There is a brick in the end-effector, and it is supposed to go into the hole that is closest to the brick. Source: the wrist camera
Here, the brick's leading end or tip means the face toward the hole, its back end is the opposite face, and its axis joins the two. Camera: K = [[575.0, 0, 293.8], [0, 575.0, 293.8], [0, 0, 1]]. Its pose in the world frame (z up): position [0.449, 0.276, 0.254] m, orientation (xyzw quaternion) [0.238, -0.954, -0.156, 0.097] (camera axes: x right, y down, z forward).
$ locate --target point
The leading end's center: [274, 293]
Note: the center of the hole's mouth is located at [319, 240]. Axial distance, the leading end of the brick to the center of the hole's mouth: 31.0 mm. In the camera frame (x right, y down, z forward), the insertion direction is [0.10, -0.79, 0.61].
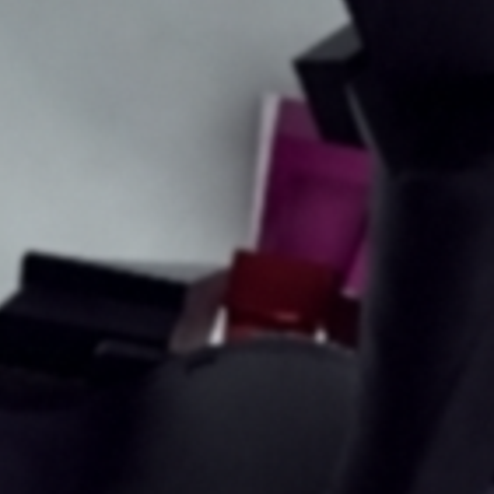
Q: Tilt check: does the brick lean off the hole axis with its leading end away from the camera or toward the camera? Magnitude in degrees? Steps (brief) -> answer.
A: Leading end at [274, 293]
10 mm back along its center line: [270, 318]
If it were straight, that would be at [270, 315]
The difference has a component of 4.3 px away from the camera
At about 1.63 px/mm, that's 4.3 / 1.63 = 2.6 mm
Its back end leans asin(2.6 / 10) = 15° that way, so its leading end points toward the camera
Answer: 15° toward
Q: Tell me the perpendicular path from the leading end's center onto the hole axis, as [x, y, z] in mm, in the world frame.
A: [-14.0, -3.7, 1.0]
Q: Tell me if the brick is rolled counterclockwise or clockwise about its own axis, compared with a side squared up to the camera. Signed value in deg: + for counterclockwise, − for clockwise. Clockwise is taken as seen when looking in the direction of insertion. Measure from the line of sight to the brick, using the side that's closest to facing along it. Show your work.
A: Across its leading end, its midline runs from [230, 285] to [317, 300]
Square to the camera, that would run from [230, 286] to [317, 299]
So it's rolled about 2° clockwise
Answer: -2
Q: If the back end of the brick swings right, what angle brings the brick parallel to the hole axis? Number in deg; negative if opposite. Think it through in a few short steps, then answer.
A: Leading end at [274, 293]
10 mm back along its center line: [270, 318]
If it were straight, that would be at [270, 315]
The difference has a component of 0.4 px left
At about 2.83 px/mm, that's 0.4 / 2.83 = 0.1 mm
Its back end leans asin(0.1 / 10) = 1° that way, so its leading end points right
Answer: 1
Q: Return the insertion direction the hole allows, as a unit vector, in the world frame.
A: [0.09, -0.55, -0.83]
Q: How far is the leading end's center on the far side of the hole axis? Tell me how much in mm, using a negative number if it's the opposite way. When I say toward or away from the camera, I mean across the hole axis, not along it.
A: -2.3
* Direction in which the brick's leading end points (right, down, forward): [0.13, -0.92, 0.38]
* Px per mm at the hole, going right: 2.5
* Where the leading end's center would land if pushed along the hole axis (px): [283, 231]
